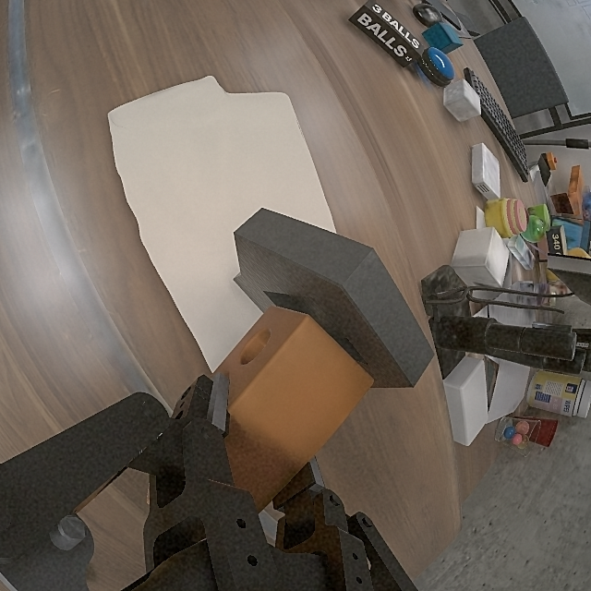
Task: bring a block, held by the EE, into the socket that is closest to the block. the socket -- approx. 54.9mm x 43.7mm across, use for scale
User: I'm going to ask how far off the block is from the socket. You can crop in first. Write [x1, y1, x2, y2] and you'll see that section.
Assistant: [160, 190, 500, 530]
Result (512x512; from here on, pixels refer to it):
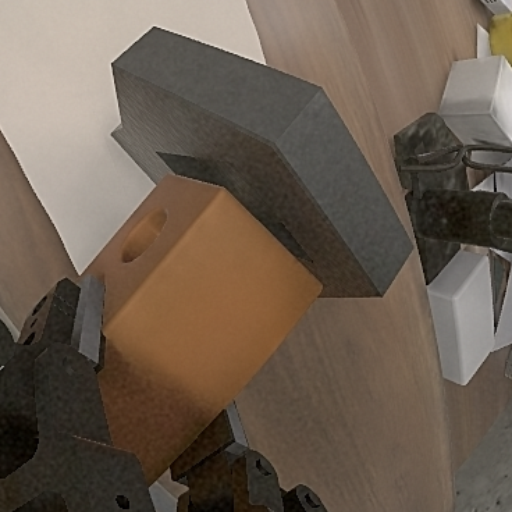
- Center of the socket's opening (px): (227, 202)
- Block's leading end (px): (238, 223)
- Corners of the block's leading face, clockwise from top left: (167, 171), (225, 185), (327, 286), (246, 246)
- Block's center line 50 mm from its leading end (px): (129, 346)
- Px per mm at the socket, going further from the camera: 0.8
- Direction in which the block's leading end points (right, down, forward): [0.65, -0.73, 0.20]
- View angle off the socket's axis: 75°
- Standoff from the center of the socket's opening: 5.6 mm
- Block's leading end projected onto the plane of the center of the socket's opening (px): (249, 209)

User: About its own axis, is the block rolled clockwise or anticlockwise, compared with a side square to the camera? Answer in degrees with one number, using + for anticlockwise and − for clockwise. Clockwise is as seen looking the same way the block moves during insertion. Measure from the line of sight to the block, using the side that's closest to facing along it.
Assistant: -25

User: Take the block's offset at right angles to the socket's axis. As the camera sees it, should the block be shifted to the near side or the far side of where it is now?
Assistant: the far side

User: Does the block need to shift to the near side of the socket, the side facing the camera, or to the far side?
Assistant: far

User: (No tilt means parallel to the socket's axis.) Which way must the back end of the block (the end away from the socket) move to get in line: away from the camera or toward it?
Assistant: Toward it

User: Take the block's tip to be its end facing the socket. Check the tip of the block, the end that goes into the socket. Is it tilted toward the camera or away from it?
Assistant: Toward the camera

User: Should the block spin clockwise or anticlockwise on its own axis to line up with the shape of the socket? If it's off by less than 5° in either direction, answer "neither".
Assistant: Clockwise
